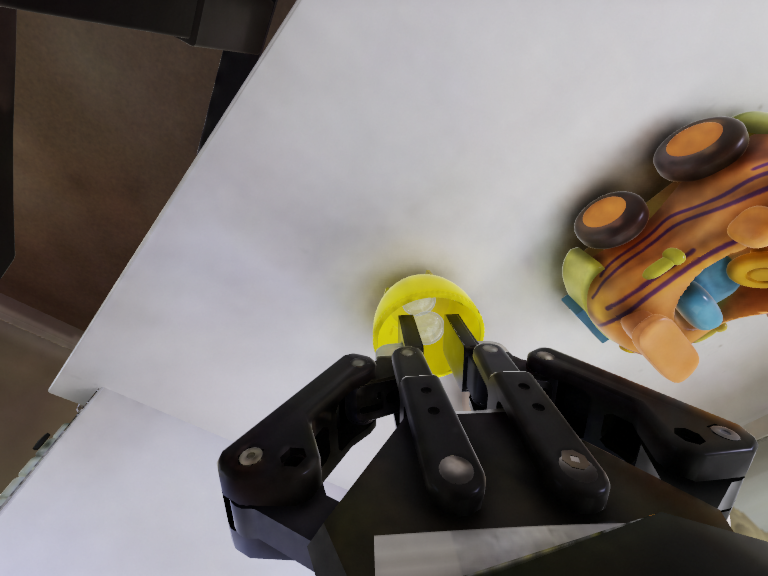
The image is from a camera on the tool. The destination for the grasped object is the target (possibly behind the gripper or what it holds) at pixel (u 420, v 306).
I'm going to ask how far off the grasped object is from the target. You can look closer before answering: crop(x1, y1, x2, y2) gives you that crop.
crop(380, 260, 480, 360)
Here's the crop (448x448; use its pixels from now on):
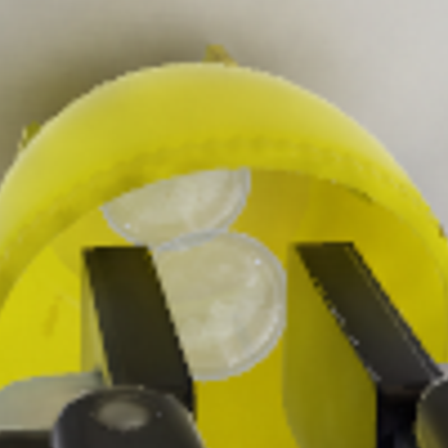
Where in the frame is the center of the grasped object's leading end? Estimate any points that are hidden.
(203, 292)
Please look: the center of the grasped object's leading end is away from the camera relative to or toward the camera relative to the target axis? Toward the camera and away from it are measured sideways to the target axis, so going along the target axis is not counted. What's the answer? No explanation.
toward
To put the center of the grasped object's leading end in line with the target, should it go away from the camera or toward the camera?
away
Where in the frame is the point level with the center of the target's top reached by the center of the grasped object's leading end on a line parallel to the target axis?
(177, 196)
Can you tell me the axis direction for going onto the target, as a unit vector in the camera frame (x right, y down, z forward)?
[-0.07, -0.53, 0.84]
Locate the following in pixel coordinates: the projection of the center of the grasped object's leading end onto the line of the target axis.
(206, 303)
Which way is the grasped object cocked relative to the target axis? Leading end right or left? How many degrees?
0 deg
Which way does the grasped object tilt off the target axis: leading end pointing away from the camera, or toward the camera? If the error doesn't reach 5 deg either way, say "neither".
neither
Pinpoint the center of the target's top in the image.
(179, 207)
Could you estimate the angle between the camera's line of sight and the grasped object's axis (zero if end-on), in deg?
39 deg
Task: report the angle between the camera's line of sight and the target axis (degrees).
37 deg
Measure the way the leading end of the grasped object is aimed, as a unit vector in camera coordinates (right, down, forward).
[-0.06, -0.51, 0.86]
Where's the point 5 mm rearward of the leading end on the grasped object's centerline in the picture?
(211, 319)
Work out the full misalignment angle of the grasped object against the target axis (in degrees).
1 deg
